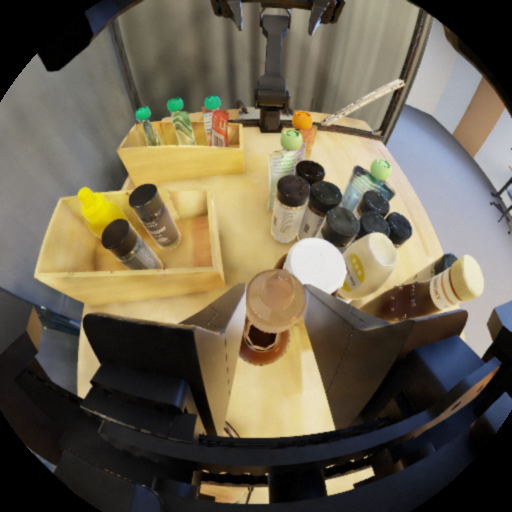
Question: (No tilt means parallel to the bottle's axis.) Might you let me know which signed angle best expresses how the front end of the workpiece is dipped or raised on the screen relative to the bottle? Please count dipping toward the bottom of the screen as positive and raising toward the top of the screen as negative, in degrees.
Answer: +5°
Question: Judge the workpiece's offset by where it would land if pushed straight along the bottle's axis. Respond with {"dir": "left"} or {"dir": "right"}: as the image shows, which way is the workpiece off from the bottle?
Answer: {"dir": "right"}
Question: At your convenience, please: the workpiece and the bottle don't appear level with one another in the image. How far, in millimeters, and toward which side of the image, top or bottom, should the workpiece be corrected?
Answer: Toward the bottom, 11 mm
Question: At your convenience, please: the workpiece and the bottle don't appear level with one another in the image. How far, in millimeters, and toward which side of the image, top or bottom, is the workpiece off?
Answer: Toward the top, 11 mm
